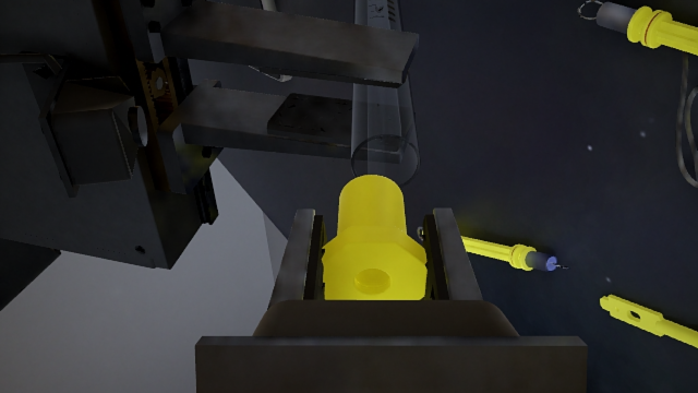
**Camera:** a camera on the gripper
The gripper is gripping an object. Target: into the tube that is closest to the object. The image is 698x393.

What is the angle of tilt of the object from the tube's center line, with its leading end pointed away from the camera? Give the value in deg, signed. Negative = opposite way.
0.8
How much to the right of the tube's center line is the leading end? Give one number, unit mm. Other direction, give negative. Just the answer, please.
-4.1
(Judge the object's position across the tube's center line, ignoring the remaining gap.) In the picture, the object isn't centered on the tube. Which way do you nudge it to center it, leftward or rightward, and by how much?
Rightward, 4.1 mm
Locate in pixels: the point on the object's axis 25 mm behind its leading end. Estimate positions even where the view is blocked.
(372, 270)
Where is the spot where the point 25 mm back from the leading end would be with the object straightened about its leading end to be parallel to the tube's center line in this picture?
(373, 271)
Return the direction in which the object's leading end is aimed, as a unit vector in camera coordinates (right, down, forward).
[0.02, -0.62, 0.78]
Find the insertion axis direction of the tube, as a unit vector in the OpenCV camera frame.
[0.01, -0.63, 0.78]
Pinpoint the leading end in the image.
(371, 199)
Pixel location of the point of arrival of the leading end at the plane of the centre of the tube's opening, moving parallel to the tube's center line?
(370, 164)
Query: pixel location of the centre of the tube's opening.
(385, 164)
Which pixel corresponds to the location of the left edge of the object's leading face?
(339, 200)
